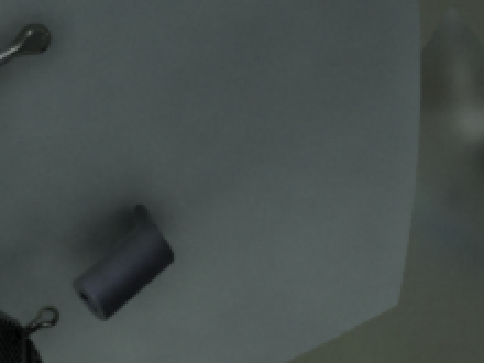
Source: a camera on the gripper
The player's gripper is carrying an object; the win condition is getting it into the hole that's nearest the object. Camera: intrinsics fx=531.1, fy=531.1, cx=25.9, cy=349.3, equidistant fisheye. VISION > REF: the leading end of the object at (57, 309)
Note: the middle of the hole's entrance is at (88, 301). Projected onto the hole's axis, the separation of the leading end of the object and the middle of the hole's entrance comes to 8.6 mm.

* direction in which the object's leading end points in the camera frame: [0.82, -0.57, 0.04]
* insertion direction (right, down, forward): [0.76, -0.65, 0.06]
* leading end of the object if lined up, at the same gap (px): (66, 320)
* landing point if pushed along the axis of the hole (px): (79, 290)
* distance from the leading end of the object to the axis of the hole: 4.1 mm
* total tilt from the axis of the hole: 6 deg
